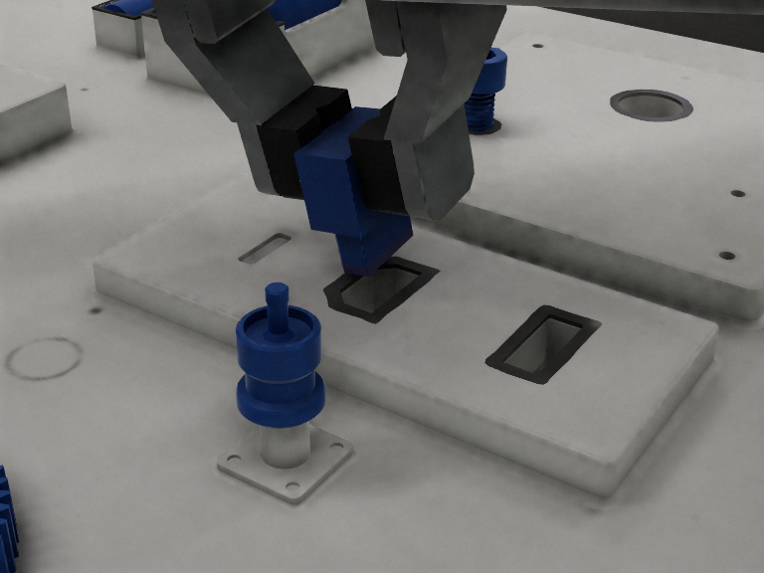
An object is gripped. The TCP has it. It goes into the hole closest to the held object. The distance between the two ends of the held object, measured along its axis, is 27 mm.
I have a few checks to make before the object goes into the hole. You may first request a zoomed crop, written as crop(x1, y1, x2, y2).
crop(280, 50, 560, 330)
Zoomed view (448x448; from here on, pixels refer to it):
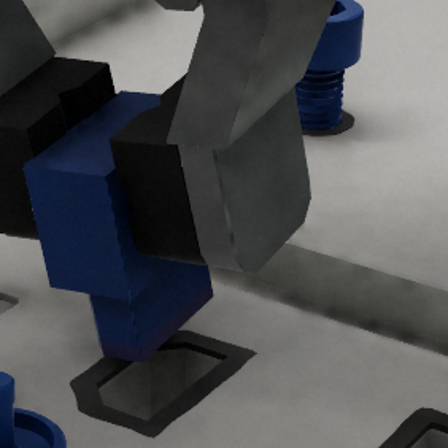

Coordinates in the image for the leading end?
(153, 324)

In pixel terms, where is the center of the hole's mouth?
(155, 376)

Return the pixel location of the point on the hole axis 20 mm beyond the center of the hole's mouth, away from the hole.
(156, 232)

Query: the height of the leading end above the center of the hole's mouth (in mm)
4 mm

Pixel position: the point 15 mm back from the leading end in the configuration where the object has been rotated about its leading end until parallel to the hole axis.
(154, 217)

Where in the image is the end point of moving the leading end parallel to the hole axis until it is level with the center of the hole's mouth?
(152, 350)

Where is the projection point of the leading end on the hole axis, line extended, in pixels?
(155, 349)

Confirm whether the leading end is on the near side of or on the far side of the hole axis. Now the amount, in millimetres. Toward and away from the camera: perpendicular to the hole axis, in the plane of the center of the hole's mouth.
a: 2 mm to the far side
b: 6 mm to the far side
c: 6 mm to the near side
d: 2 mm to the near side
b

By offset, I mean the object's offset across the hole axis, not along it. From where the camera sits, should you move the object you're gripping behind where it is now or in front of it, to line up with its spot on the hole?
In front

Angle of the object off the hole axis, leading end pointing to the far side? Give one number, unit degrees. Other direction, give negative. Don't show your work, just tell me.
0

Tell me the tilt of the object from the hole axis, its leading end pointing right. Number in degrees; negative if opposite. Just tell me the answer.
11
